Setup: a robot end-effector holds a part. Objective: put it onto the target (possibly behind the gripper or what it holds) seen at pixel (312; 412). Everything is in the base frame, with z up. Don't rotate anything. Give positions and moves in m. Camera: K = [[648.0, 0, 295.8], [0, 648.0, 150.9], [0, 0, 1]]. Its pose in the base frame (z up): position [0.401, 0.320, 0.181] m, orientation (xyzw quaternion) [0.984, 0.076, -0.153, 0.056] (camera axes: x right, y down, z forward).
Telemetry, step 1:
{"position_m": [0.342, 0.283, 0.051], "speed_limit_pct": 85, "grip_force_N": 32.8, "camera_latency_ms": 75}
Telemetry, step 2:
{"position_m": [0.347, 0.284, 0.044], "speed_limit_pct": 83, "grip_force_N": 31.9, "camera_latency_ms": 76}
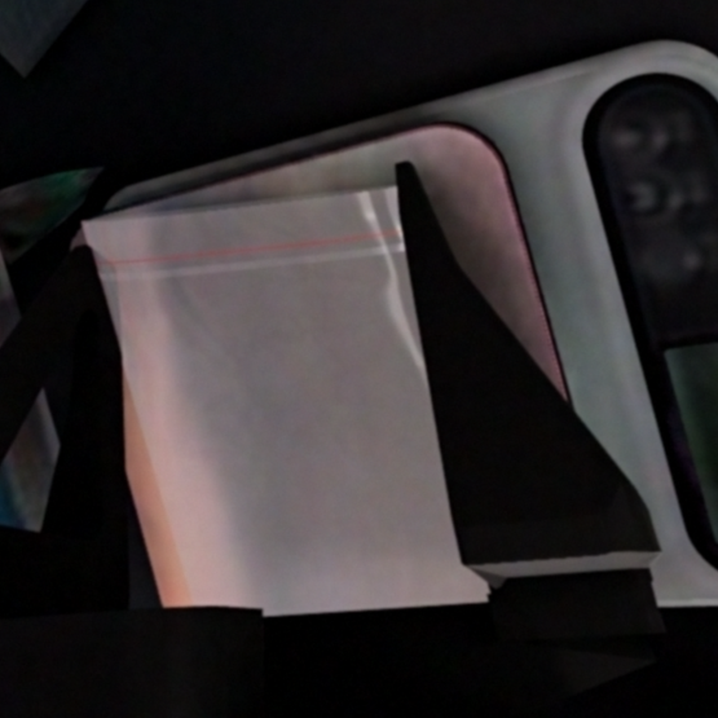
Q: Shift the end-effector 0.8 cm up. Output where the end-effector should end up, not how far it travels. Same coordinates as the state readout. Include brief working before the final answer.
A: Now at [0.347, 0.284, 0.044]
Move by [0.000, 0.000, 0.008]
x: 0.347 + 0.000 = 0.347
y: 0.284 + 0.000 = 0.284
z: 0.044 + 0.008 = 0.052
=> [0.347, 0.284, 0.052]

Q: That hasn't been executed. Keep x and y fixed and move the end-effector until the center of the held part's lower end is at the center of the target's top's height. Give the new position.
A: [0.347, 0.284, 0.028]

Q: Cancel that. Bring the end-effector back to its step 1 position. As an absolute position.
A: [0.342, 0.283, 0.051]
